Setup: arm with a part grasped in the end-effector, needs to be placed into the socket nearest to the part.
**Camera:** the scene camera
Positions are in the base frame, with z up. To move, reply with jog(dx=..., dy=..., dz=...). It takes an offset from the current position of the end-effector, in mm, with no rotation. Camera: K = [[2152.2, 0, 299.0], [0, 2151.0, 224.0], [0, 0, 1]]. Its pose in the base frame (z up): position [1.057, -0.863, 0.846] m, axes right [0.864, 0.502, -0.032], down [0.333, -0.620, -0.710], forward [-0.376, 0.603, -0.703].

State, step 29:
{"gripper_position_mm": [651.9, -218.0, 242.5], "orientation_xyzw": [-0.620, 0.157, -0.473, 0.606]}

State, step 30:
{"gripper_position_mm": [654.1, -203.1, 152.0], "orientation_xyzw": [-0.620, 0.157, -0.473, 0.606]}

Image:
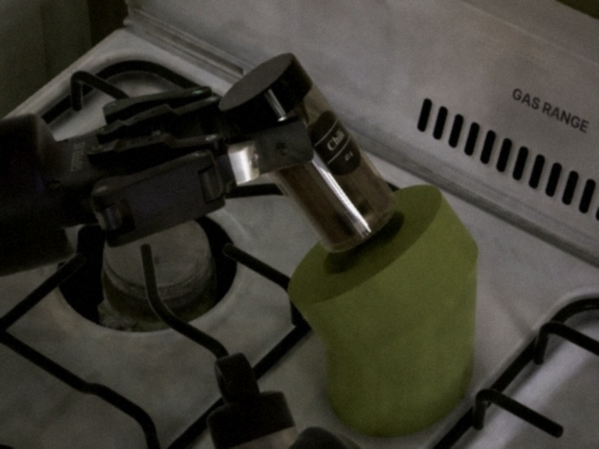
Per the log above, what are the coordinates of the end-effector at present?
[654.1, -203.1, 152.0]
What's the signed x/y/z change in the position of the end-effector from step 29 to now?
[2.2, 14.9, -90.5]
